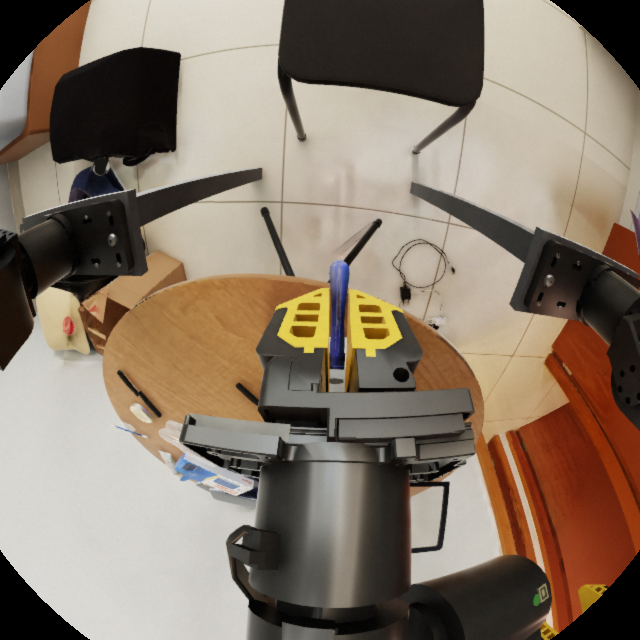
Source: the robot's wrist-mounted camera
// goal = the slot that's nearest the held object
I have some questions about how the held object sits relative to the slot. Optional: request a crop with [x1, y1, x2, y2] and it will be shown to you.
[290, 310, 390, 410]
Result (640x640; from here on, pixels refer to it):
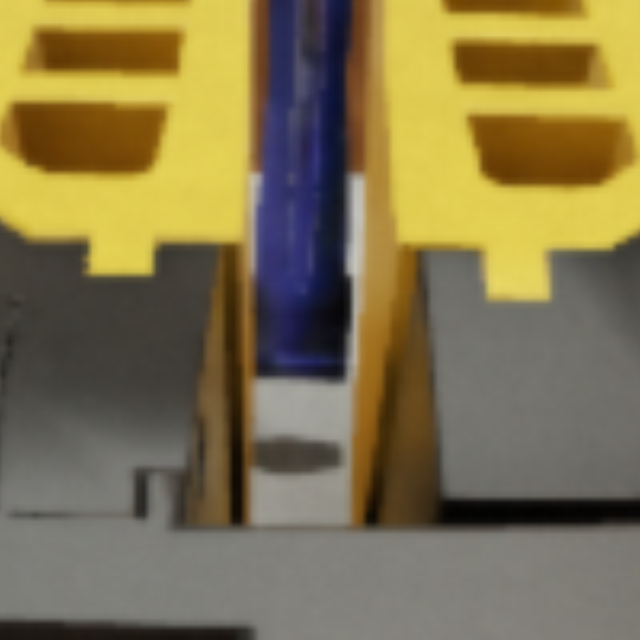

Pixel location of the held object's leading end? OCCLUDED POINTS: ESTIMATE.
(297, 371)

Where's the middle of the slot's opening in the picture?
(288, 456)

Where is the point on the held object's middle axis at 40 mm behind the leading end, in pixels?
(308, 78)

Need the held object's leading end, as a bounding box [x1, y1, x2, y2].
[244, 360, 348, 383]

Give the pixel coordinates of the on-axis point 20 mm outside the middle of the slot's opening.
(294, 328)

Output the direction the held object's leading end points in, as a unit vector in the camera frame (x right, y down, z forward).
[0.01, 0.81, 0.58]

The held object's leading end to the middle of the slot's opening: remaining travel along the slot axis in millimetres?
13 mm

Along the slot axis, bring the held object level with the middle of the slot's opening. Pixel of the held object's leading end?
(292, 456)

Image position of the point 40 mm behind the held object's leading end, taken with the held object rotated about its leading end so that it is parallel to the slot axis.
(310, 68)

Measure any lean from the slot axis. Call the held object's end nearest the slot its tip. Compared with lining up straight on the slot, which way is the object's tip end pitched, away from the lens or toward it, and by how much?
Away from the lens, 2°

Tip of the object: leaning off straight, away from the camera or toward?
Away

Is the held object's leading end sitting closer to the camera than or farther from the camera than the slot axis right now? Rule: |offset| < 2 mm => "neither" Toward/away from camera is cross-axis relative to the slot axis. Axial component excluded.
neither
